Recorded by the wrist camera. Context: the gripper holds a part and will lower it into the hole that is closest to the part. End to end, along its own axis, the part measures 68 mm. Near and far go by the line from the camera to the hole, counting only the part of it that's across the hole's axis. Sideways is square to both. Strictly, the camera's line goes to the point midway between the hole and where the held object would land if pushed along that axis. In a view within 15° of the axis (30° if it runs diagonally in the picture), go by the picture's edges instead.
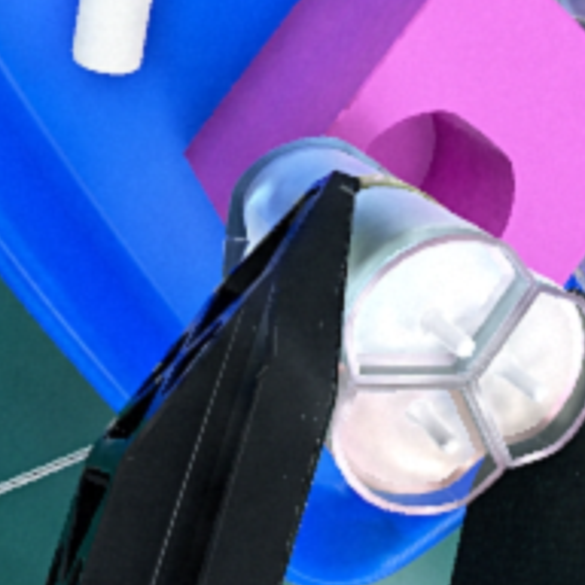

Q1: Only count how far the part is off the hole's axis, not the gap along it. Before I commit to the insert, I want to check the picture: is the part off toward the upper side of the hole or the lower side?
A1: It's off toward the lower side in the picture.
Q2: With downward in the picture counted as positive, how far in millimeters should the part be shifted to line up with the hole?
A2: -19.4 mm
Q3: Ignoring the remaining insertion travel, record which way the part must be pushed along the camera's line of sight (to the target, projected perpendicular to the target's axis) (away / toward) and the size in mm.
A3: Away, 17.4 mm
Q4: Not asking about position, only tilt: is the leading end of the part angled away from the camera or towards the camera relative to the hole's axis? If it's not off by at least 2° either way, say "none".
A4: Away
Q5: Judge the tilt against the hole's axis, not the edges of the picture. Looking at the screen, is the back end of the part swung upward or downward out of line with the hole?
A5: upward
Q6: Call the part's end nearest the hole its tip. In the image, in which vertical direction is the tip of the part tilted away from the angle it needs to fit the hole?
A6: Down
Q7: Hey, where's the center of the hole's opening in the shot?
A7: [430, 205]
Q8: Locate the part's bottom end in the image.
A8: [321, 243]
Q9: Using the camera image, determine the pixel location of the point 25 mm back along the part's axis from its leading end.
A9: [363, 284]
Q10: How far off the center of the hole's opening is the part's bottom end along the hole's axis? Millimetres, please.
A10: 9.4 mm
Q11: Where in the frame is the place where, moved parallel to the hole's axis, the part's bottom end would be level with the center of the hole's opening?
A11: [305, 223]
